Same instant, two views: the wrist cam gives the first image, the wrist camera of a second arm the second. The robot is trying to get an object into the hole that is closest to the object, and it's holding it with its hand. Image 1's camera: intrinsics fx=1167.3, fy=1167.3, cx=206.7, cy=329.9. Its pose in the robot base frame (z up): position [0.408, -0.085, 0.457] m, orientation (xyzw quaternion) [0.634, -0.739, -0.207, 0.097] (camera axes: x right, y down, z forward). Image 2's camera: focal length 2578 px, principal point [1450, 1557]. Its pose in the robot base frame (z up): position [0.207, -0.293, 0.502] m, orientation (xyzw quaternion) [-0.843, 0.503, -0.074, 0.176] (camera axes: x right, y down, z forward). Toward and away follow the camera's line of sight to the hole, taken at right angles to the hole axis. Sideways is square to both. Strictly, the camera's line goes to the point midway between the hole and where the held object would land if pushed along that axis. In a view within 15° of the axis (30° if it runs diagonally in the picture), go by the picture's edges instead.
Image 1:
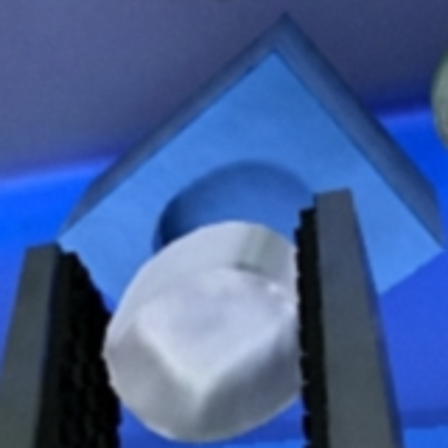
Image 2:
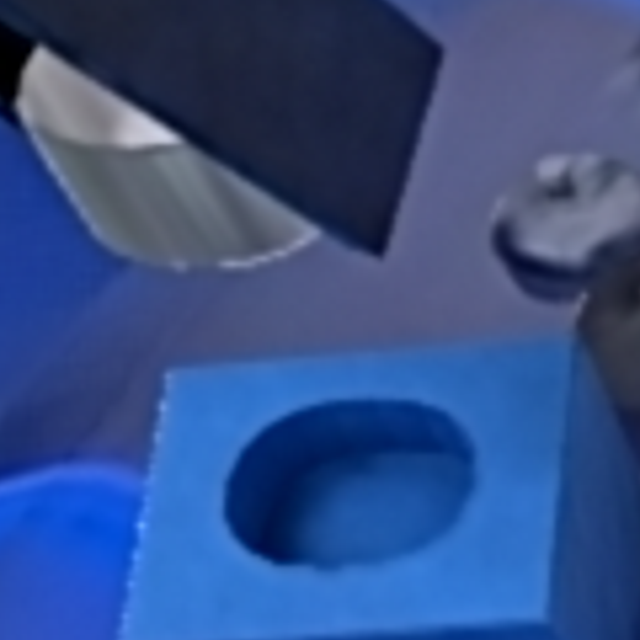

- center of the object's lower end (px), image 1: [222, 309]
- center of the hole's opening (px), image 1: [239, 241]
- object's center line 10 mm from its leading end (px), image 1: [213, 341]
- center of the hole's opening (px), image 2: [350, 482]
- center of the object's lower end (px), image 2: [227, 188]
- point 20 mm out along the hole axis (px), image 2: [269, 345]
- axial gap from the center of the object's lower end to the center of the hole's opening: 37.7 mm
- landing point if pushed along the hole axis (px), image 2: [384, 463]
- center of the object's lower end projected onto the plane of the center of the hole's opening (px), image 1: [246, 216]
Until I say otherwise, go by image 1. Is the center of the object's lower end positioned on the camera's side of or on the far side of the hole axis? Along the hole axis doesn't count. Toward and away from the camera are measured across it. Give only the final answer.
camera's side
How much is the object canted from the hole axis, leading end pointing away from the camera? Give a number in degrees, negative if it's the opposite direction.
-0.4
